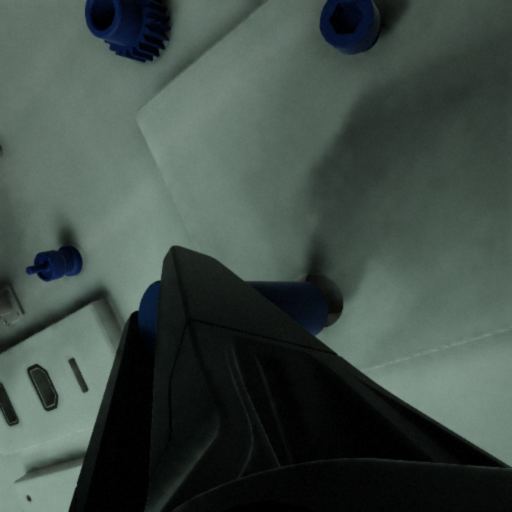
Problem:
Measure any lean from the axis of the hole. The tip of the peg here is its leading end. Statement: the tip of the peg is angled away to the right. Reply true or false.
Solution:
true
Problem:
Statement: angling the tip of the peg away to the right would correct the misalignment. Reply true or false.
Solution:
false
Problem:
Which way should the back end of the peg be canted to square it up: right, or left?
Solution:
It should be canted right.
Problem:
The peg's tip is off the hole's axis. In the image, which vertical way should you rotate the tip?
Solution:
Up
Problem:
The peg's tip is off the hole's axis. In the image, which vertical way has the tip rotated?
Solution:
Down
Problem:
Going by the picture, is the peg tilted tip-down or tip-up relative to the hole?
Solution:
tip-down
